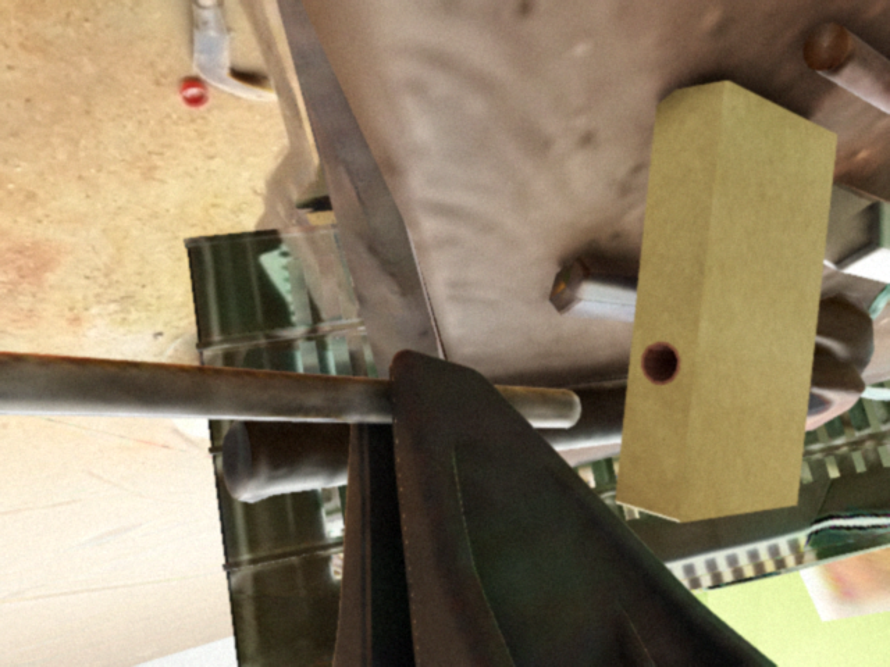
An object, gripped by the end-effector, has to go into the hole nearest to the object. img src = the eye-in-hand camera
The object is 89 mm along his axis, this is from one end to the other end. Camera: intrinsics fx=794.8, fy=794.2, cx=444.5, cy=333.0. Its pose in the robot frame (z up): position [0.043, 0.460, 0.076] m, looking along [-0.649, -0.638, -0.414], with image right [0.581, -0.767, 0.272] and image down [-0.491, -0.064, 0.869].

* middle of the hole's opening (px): [660, 362]
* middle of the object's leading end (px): [565, 408]
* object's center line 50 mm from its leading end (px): [235, 393]
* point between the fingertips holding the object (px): [421, 379]
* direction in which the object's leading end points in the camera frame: [0.78, 0.09, 0.62]
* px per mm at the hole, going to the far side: 5.0
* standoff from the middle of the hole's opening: 27 mm
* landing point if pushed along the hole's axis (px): [677, 409]
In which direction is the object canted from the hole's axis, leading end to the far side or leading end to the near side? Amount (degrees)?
near side, 1 deg
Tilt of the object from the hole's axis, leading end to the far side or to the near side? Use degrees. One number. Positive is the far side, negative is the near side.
-1
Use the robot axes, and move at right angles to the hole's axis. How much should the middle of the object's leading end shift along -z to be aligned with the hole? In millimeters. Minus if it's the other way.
8
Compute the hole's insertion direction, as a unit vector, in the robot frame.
[0.00, -1.00, 0.00]
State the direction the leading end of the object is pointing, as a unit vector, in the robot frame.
[0.00, -1.00, 0.03]
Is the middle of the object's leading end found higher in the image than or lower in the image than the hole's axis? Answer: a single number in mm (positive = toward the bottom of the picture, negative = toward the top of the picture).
8
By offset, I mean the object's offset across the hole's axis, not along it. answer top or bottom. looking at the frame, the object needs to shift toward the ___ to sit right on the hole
top
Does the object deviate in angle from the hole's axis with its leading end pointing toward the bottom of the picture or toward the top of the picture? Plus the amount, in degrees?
down, 2 deg
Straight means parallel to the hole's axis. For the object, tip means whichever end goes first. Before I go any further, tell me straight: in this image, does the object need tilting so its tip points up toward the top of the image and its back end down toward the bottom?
Yes
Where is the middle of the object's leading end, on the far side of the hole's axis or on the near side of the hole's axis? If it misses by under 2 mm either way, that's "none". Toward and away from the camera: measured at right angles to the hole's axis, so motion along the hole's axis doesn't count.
near side
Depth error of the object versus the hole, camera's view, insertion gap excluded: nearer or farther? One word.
nearer
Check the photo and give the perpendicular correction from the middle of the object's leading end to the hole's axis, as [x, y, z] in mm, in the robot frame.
[0.6, 0.0, -8.4]
